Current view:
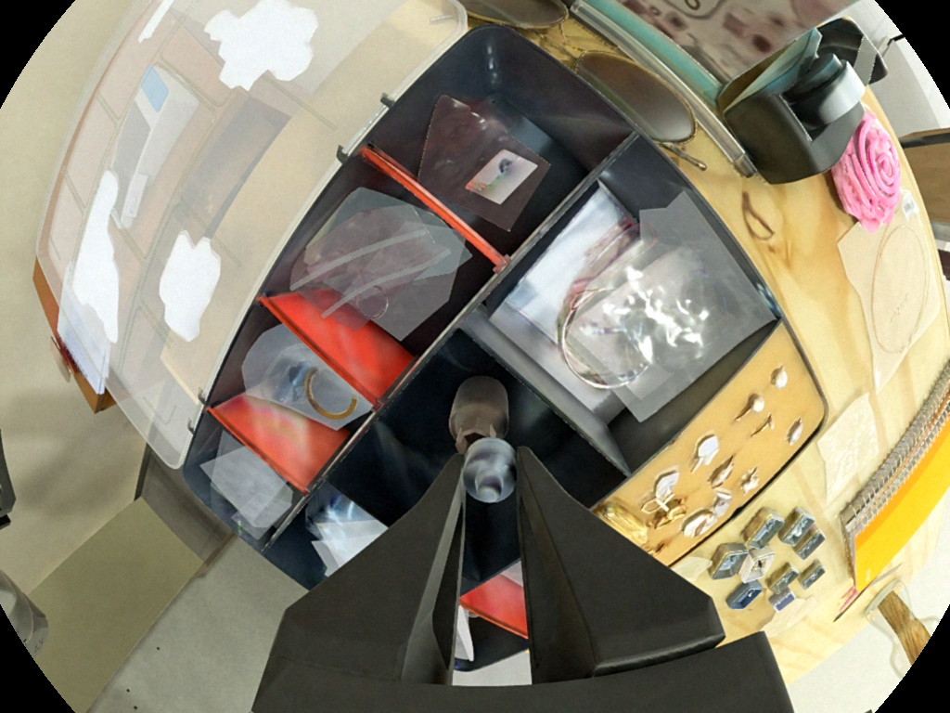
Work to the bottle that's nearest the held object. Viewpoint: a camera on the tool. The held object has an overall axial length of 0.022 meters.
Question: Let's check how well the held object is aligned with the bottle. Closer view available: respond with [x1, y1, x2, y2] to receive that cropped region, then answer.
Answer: [390, 370, 560, 540]
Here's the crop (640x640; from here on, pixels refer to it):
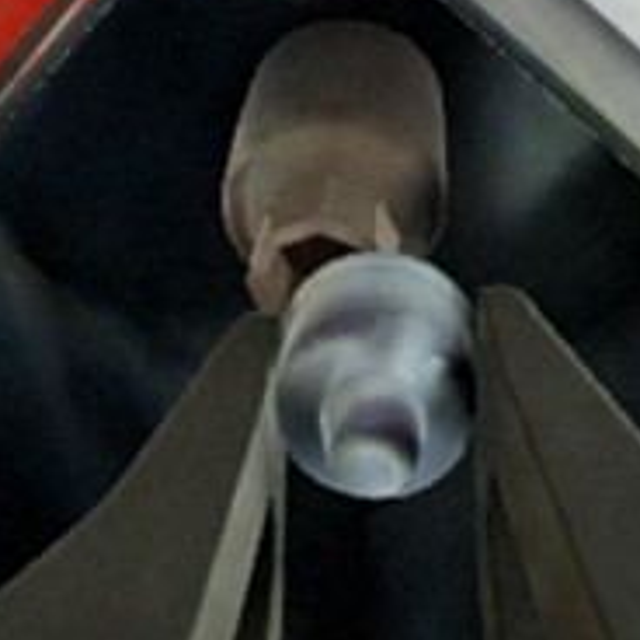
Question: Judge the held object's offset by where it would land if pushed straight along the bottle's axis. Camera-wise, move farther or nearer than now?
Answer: Nearer
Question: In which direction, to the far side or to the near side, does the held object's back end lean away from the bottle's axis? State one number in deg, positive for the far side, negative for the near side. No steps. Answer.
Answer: -11.3
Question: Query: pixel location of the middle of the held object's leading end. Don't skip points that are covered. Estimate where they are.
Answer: (381, 347)
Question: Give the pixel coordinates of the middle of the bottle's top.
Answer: (319, 283)
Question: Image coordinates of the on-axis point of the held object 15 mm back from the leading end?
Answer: (376, 422)
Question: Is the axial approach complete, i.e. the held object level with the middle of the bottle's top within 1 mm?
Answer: No
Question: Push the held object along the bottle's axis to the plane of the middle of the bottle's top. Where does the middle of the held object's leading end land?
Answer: (384, 310)
